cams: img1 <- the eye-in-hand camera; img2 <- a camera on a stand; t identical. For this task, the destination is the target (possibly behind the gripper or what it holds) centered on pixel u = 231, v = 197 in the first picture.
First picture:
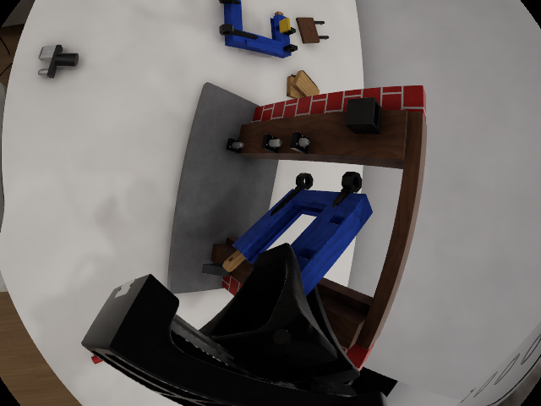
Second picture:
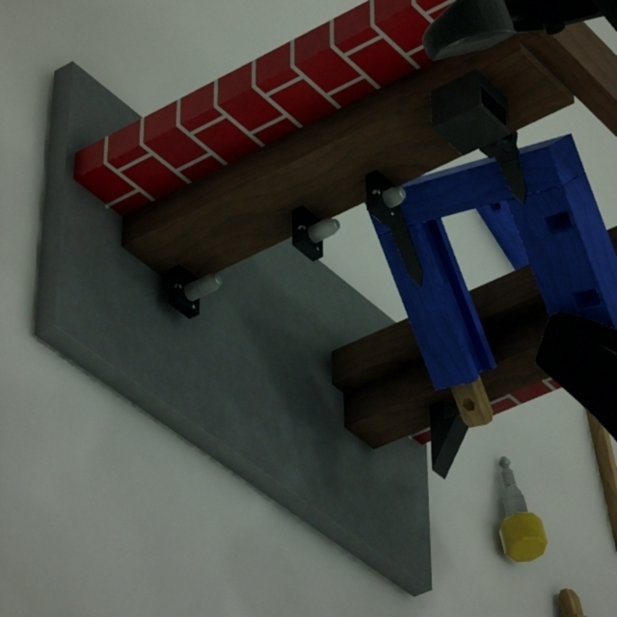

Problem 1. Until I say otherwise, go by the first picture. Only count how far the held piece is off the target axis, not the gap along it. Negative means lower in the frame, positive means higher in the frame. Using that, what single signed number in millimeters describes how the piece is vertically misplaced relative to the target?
-12.2 mm

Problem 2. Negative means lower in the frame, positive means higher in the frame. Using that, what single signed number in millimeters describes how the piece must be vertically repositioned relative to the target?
+12.2 mm

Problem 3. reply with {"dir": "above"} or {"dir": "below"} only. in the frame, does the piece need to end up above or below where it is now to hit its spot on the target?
{"dir": "above"}

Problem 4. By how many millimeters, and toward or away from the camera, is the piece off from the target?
4.1 mm away from the camera.

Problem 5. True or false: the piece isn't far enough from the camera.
False

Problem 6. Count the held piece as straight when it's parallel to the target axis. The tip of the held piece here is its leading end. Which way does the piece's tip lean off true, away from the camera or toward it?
Away
